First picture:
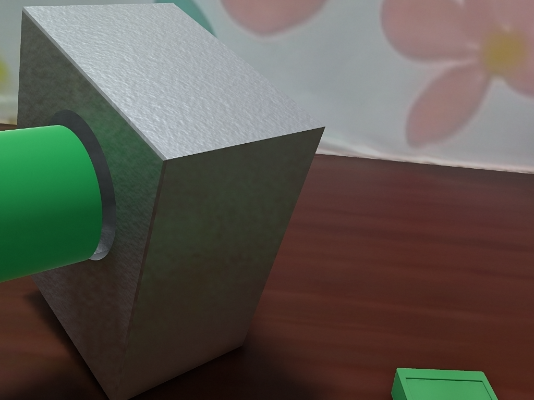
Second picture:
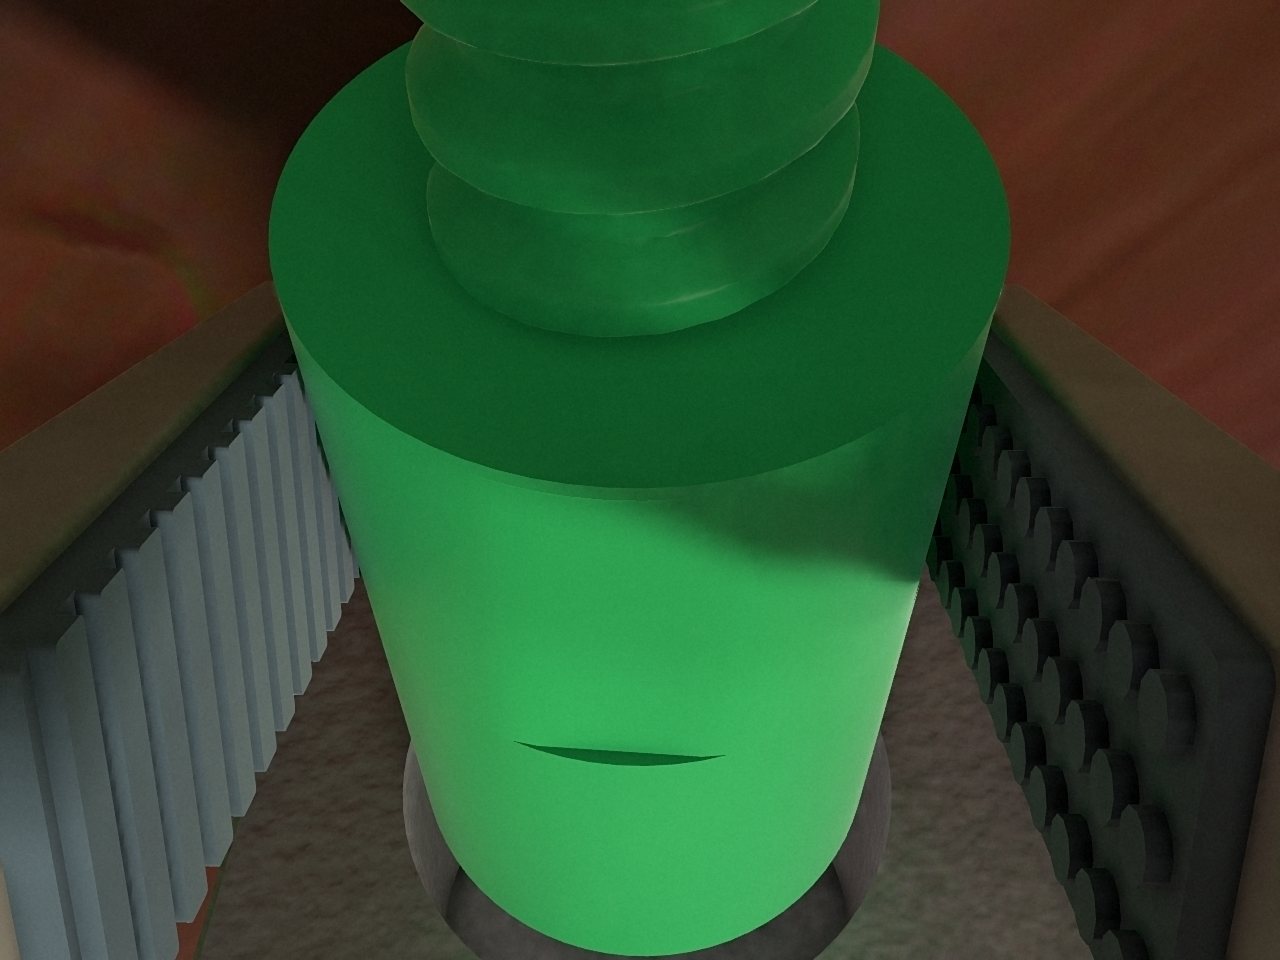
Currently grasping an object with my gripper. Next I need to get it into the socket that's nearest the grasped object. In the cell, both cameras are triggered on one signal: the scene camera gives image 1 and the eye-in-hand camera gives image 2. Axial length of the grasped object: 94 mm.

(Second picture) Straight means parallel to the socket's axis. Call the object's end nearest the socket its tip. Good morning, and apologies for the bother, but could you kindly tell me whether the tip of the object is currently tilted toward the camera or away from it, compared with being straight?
Away

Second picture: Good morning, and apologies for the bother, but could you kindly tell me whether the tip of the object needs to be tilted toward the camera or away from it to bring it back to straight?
Toward

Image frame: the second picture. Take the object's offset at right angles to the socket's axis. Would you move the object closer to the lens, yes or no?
Yes
